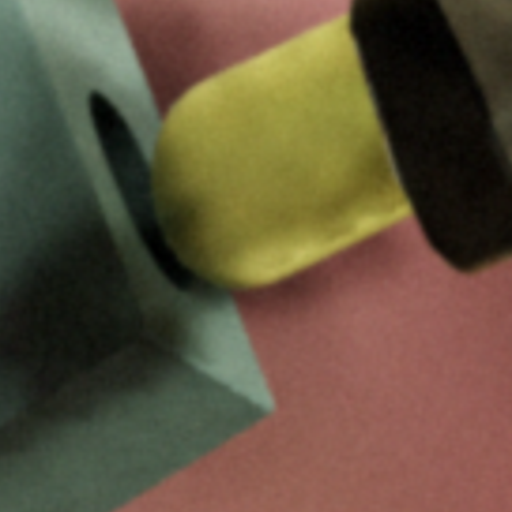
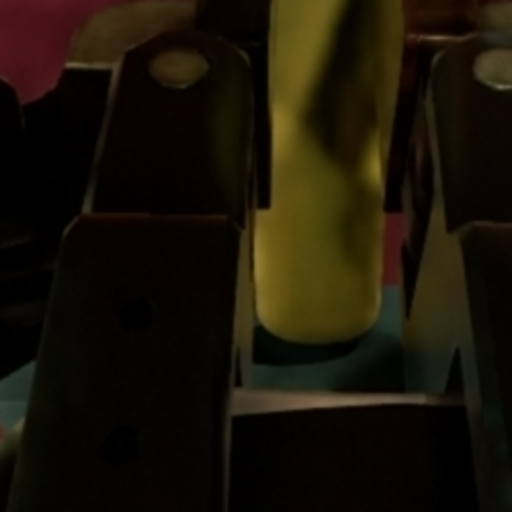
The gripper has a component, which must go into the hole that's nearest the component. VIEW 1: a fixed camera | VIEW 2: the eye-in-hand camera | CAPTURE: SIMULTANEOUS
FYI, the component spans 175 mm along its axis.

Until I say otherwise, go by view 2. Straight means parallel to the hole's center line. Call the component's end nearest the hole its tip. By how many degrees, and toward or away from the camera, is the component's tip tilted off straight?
2 degrees, toward the camera.

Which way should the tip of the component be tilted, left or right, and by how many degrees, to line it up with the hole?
Right, 6 degrees

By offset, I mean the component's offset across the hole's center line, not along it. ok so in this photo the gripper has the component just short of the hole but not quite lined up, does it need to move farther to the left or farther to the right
farther to the left

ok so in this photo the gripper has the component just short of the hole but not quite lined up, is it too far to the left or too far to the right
too far to the right
